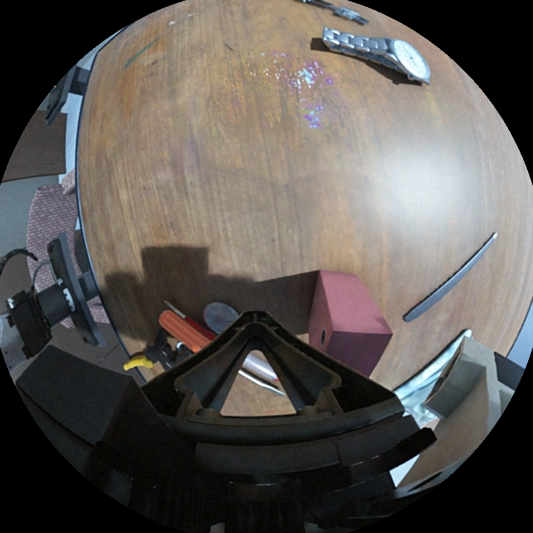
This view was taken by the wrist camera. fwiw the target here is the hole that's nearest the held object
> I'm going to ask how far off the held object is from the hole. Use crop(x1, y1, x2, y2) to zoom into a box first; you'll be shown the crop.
crop(180, 260, 340, 420)
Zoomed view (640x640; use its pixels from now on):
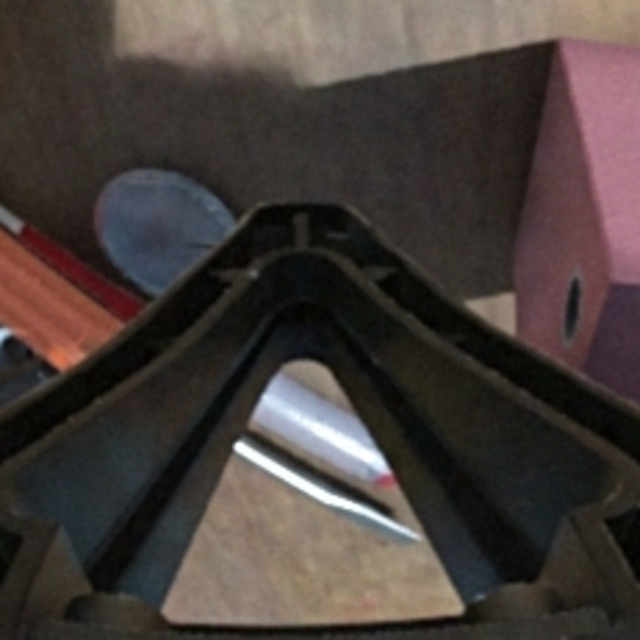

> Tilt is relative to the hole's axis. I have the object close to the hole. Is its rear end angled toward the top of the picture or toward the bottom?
Bottom

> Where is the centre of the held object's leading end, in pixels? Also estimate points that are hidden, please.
(357, 259)

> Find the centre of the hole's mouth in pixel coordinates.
(572, 308)

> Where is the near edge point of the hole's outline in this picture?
(579, 310)

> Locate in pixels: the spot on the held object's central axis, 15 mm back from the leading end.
(242, 249)

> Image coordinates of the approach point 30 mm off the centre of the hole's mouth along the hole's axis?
(339, 278)

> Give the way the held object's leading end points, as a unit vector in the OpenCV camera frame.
[0.99, 0.05, -0.10]

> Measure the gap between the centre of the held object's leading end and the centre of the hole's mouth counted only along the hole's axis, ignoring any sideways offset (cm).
2.82

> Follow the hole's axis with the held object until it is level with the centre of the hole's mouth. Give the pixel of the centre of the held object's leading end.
(574, 286)
